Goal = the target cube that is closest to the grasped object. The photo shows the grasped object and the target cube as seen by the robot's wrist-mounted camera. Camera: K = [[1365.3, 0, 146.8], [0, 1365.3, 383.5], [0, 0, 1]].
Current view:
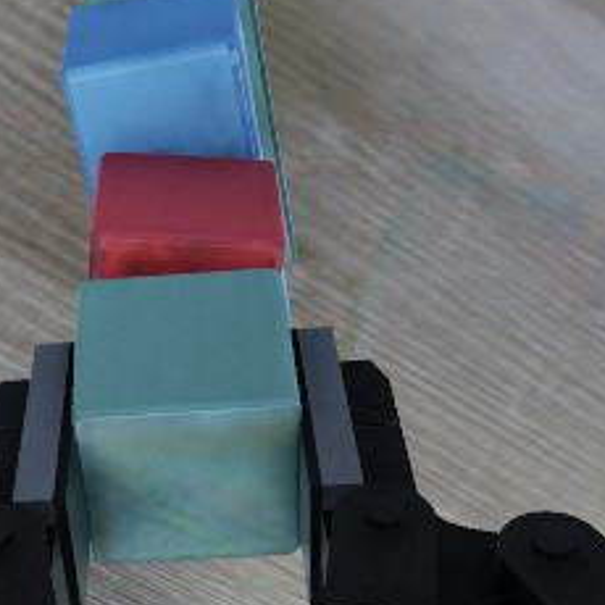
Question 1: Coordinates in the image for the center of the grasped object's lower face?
(184, 350)

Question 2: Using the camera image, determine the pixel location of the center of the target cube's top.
(182, 321)

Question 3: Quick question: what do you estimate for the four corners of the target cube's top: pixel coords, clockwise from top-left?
(92, 232), (285, 243), (265, 404), (86, 394)

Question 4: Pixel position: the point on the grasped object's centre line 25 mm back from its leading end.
(188, 472)

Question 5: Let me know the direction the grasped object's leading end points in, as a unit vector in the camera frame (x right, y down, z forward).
[0.00, -0.68, 0.73]

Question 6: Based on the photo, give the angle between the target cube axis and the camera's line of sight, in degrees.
32°

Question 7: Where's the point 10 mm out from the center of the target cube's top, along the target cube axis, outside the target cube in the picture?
(182, 356)

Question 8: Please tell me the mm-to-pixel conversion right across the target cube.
6.5

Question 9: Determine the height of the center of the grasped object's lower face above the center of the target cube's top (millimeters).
7.8 mm

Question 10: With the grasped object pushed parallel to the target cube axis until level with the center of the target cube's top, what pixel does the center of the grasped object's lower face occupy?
(184, 323)

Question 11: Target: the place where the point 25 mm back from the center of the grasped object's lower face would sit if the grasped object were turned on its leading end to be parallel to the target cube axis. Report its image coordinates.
(184, 450)

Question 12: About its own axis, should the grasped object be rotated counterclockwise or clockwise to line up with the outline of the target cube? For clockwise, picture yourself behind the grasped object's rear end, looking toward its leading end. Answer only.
Clockwise

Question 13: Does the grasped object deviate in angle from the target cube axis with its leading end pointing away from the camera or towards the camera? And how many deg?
Towards, 9°

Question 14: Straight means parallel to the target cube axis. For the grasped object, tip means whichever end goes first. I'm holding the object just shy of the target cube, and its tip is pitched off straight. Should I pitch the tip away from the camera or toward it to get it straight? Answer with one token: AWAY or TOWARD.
AWAY

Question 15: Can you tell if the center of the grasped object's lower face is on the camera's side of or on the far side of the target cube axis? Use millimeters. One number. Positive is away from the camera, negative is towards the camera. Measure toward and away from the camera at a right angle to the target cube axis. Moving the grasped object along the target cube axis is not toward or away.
0.3

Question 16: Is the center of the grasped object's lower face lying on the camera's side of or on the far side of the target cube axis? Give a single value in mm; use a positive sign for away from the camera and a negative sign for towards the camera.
0.3

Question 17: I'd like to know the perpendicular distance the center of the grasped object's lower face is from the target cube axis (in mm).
0.4 mm
